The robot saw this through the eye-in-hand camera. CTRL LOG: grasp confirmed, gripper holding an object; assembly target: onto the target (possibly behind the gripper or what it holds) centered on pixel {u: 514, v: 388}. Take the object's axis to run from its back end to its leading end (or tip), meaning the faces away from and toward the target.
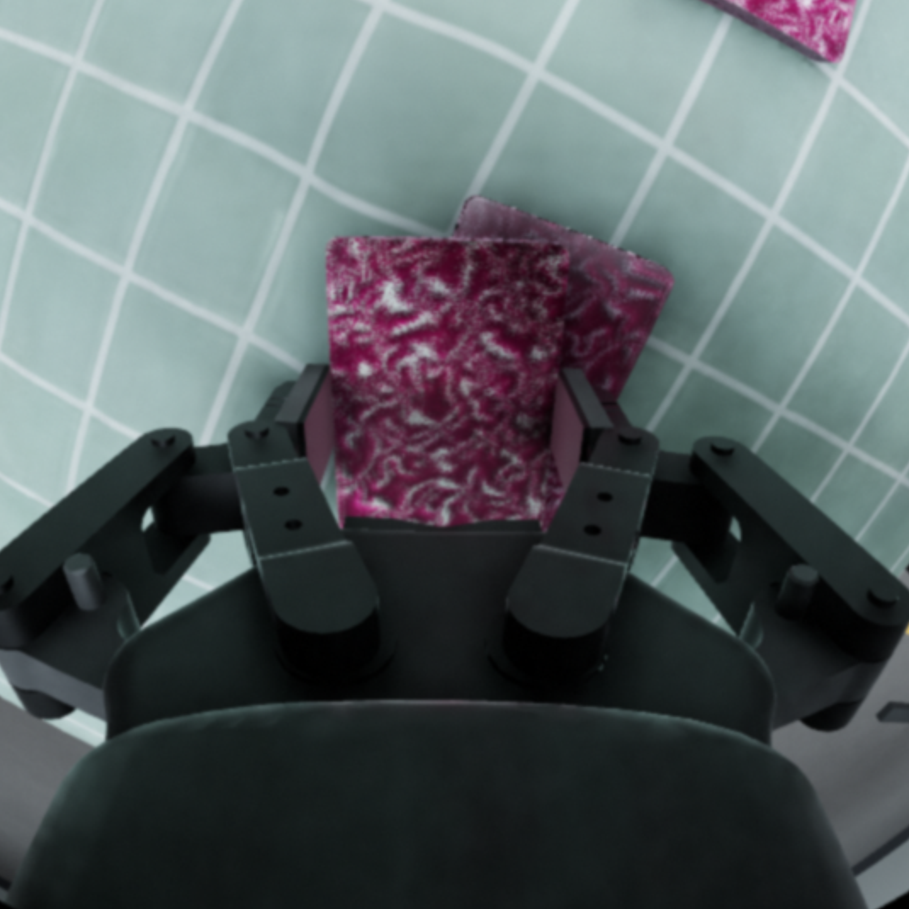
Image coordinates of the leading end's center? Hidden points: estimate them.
(442, 404)

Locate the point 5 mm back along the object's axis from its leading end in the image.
(442, 412)

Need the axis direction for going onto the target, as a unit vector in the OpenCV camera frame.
[-0.01, -0.27, 0.96]

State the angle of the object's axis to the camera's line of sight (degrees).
25 deg

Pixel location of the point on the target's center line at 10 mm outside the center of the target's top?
(519, 403)

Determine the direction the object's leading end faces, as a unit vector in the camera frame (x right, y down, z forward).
[0.01, -0.27, 0.96]

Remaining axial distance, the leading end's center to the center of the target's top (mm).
3.2 mm

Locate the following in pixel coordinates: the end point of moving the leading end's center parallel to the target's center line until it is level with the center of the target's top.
(442, 399)

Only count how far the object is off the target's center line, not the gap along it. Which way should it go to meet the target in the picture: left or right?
Right

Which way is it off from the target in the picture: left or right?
Left

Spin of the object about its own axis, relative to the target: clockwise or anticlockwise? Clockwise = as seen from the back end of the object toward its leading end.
anticlockwise

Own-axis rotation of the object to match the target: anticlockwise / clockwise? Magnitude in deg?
clockwise, 19 deg

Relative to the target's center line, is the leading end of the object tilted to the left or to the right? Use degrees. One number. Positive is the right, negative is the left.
1
